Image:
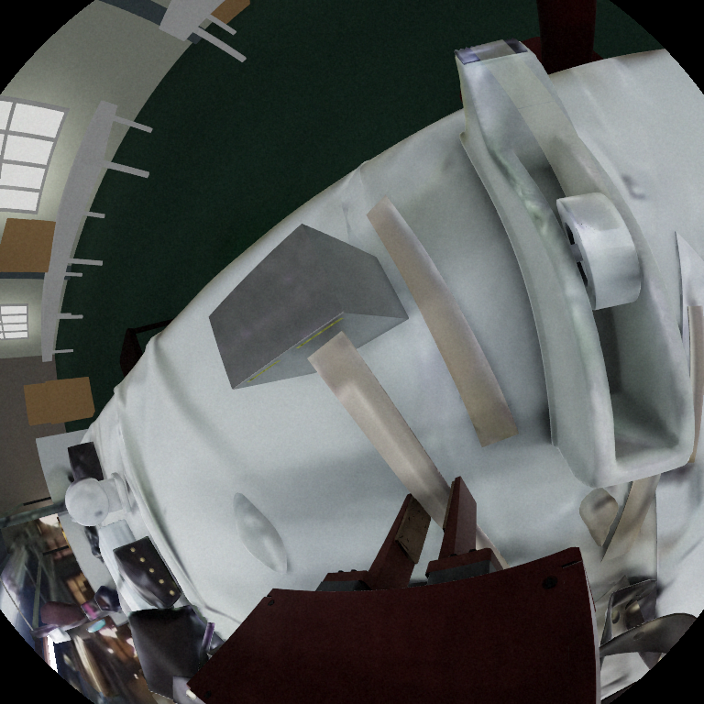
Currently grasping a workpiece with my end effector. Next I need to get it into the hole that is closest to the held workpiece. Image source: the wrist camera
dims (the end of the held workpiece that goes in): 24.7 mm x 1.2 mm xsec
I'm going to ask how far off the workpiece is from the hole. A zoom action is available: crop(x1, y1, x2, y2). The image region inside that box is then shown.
crop(250, 270, 490, 510)
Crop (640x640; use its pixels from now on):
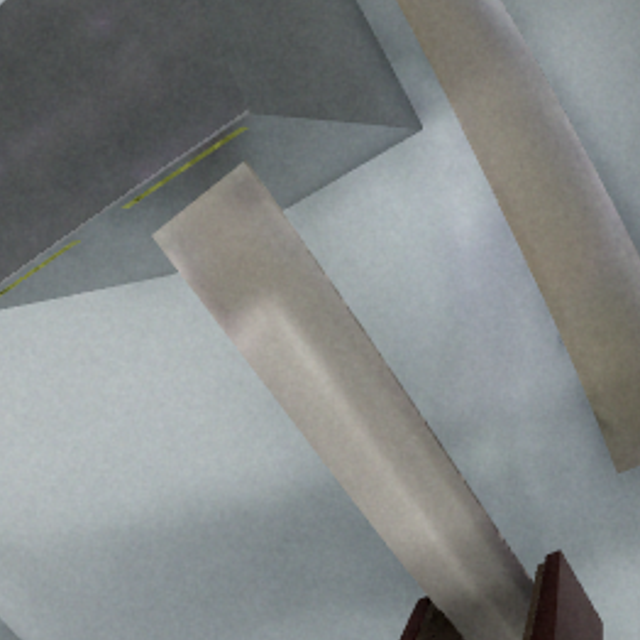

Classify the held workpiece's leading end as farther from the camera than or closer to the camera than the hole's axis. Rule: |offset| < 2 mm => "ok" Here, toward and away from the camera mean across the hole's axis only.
ok

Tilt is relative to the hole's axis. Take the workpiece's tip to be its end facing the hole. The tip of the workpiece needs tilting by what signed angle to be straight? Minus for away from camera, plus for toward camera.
-15°

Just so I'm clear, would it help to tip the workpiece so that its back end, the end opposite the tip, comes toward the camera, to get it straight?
Yes

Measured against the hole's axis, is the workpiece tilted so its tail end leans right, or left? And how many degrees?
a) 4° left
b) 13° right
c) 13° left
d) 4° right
b

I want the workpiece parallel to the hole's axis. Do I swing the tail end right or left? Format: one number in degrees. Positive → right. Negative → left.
-13
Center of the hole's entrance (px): (181, 169)
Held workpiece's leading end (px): (194, 196)
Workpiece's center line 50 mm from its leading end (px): (351, 408)
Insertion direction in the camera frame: [-0.41, -0.89, 0.17]
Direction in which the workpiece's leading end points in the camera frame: [-0.59, -0.80, -0.10]
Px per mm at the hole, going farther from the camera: 1.5
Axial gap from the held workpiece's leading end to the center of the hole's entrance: 5.6 mm
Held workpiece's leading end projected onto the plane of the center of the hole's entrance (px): (182, 169)
